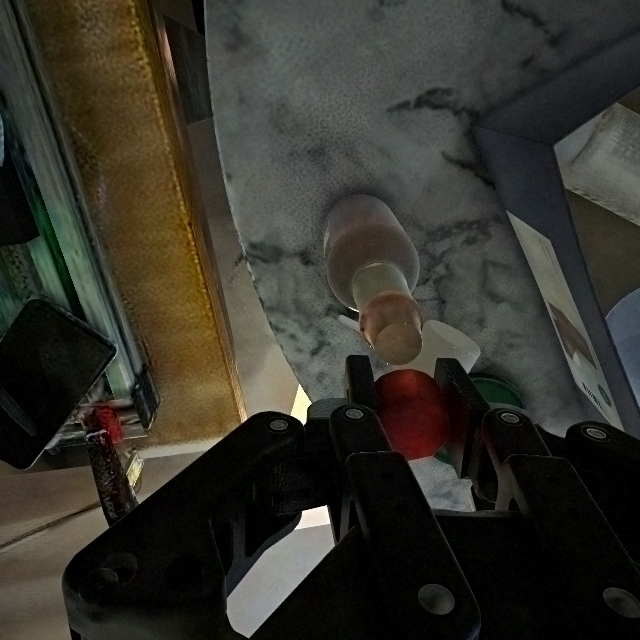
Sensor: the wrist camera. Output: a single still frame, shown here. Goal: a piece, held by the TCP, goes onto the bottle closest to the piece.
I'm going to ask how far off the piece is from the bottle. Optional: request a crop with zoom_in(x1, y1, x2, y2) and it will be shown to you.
zoom_in(280, 310, 450, 480)
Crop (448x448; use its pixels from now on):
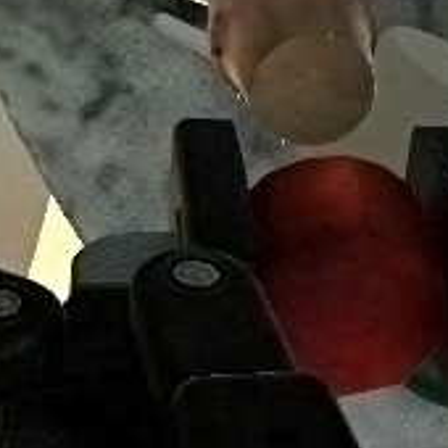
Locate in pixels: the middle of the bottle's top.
[312, 91]
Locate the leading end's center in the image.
[325, 237]
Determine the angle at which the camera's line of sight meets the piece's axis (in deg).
40.5
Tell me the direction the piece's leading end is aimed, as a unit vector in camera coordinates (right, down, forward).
[0.00, -0.51, 0.86]
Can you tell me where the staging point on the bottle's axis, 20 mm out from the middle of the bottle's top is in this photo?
[336, 163]
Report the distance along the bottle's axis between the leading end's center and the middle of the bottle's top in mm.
32.4 mm
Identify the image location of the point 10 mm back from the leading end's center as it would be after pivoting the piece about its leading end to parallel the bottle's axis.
[339, 286]
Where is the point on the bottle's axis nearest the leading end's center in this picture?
[354, 215]
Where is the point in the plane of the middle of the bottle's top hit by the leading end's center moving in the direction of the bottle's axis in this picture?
[288, 111]
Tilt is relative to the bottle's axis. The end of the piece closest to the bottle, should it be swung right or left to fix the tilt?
It should be swung left.
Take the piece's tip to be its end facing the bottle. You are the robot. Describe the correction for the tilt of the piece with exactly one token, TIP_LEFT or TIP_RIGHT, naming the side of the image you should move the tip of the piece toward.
TIP_LEFT
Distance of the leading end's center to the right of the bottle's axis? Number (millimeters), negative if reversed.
-4.1
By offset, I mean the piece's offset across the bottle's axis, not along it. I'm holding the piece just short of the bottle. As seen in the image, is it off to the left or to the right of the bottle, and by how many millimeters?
To the left, 4.1 mm
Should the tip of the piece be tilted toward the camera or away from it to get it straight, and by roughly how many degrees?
Away from the camera, 5.8°
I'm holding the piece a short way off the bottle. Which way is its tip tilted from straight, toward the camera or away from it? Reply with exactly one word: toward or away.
toward
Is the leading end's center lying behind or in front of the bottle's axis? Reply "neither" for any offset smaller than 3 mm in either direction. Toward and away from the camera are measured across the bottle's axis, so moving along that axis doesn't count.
neither
